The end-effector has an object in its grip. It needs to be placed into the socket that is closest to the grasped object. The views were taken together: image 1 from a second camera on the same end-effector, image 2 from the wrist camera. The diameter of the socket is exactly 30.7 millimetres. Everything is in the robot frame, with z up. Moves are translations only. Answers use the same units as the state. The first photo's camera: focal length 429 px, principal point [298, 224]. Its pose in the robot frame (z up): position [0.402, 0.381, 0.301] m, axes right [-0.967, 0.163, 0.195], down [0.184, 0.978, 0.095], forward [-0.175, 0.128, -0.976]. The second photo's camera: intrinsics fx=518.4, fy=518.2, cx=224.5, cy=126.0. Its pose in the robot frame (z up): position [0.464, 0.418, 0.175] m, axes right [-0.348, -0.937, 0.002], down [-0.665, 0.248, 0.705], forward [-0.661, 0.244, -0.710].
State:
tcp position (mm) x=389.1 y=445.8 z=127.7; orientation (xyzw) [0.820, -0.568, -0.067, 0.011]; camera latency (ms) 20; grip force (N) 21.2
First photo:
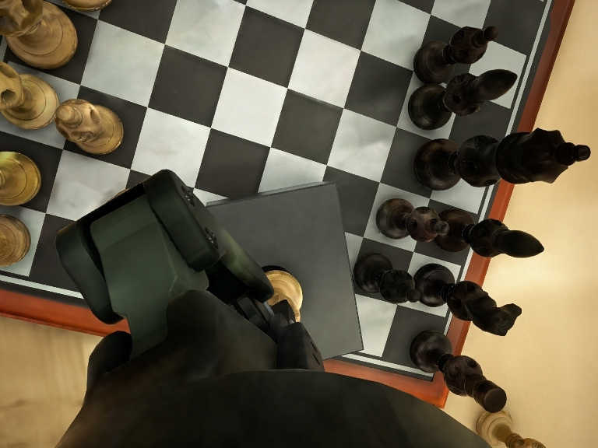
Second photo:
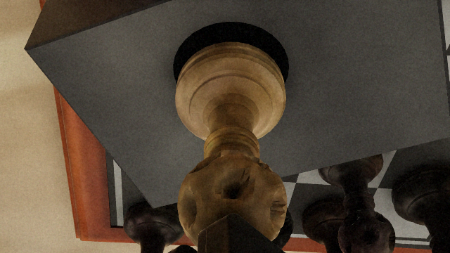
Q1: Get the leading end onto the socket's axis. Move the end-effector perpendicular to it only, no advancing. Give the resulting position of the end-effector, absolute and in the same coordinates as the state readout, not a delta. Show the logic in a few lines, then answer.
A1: Now at x=389.1 y=445.8 z=127.7
Move by x=2.5 y=-1.1 z=0.0
x: 389.1 + 2.5 = 391.6
y: 445.8 - 1.1 = 444.7
z: 127.7 + 0.0 = 127.7
Answer: x=391.6 y=444.7 z=127.7
